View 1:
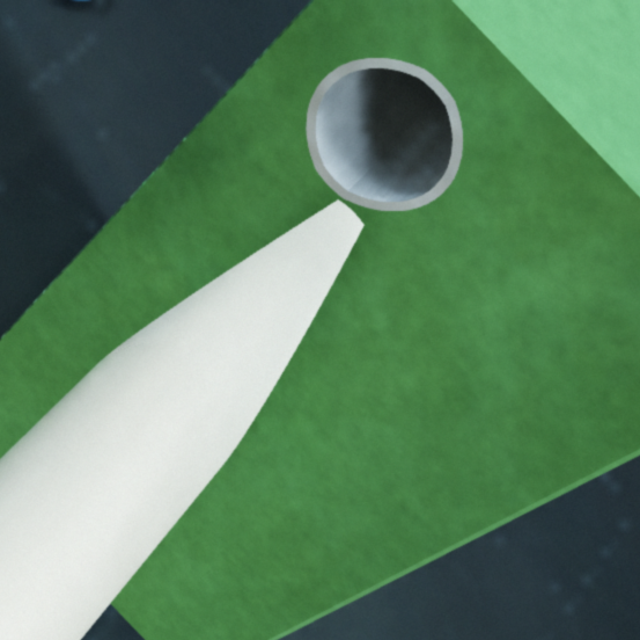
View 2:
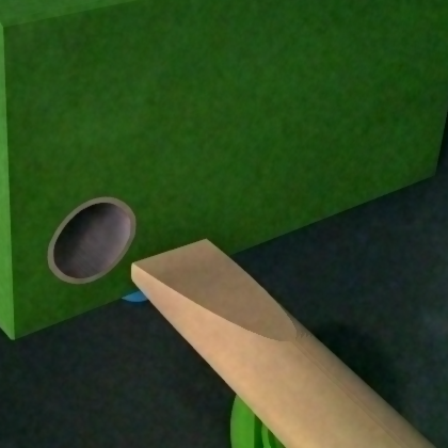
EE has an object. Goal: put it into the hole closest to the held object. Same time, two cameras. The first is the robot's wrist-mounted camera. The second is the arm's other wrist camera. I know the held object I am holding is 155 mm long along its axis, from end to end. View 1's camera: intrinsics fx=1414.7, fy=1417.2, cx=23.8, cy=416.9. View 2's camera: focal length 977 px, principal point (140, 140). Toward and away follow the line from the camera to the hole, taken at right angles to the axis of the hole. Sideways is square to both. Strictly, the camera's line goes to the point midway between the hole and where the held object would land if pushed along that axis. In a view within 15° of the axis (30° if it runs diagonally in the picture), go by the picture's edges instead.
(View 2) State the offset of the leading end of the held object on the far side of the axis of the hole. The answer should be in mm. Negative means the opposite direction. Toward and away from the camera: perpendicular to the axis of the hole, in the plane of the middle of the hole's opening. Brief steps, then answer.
View 2: leading end at (168, 257), hole at (92, 240)
View 1: leading end at (308, 252), hole at (381, 136)
Let g be the gap along the axis, d the offset away from view 2's camera, and s the offset downward in view 2
s ≈ -5.5 mm
In view 2 it looks 10.1 mm out along the axis: 0.71 g + 0.7 d + 0.02 s = 10.1
In view 1 it looks 2.5 mm across the axis (right is positive): -0.8 d - 0.61 s = 2.5
Solving: g = 13.3 mm, d = 1.1 mm
=> 1.1

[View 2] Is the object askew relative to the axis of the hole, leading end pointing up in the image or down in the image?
Up

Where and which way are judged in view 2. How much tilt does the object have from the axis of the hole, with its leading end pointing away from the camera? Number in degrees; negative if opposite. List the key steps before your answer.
If it were straight, the object would be seen about 49° from end-on
It's seen about 46° from end-on
Its rear end leans 49 - 46 = 3° towards the camera, so its leading end points away from the camera
=> 3

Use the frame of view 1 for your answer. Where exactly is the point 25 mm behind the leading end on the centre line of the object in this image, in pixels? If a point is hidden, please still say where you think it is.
(184, 388)

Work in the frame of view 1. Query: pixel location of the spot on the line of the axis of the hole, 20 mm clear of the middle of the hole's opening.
(284, 237)

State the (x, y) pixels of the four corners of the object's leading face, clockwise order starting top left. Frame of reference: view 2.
(129, 260), (205, 235), (204, 254), (129, 279)

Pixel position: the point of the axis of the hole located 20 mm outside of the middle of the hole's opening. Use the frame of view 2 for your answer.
(168, 306)

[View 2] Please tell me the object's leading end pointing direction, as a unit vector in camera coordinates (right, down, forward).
[-0.49, -0.42, 0.76]

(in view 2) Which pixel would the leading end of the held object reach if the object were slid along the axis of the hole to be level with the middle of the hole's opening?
(118, 217)

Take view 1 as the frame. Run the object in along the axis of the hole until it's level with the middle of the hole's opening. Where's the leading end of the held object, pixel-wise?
(369, 186)

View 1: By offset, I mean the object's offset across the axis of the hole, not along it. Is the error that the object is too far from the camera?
Yes

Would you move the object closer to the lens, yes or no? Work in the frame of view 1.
Yes

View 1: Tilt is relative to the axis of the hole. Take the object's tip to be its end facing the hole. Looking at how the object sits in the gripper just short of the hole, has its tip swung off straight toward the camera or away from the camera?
Its tip has swung 6° away from the camera.
